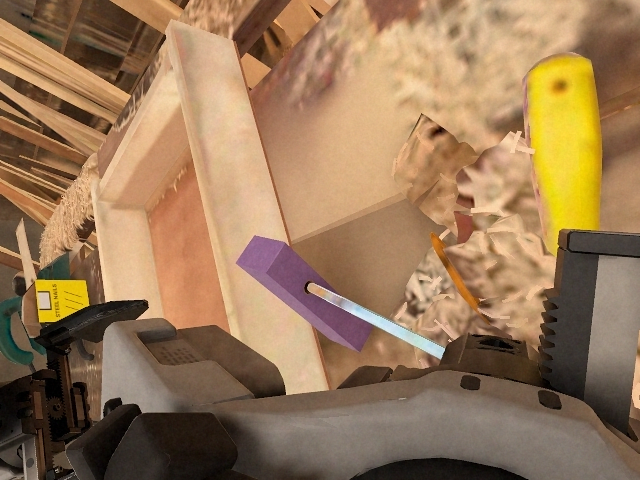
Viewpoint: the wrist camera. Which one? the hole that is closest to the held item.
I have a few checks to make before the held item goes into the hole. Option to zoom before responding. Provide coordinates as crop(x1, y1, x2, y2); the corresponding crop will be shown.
crop(270, 240, 370, 340)
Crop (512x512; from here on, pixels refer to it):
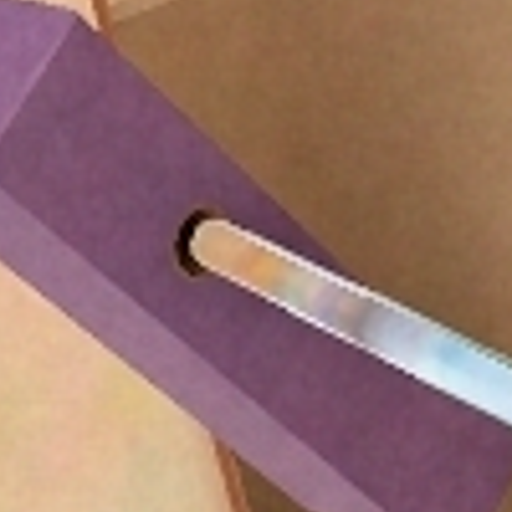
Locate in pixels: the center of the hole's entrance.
(201, 241)
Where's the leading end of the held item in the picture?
(208, 240)
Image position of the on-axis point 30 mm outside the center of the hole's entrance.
(357, 292)
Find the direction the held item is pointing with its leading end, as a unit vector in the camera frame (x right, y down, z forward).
[-0.41, -0.09, 0.91]
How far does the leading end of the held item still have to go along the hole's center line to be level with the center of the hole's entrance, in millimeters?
1.0 mm
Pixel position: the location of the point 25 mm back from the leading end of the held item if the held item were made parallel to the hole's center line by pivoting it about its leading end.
(337, 282)
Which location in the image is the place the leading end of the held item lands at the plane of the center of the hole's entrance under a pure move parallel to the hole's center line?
(203, 238)
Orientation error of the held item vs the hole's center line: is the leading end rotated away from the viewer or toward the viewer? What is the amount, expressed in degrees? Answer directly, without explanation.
Away, 18°
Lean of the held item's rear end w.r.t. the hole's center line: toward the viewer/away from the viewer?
Toward
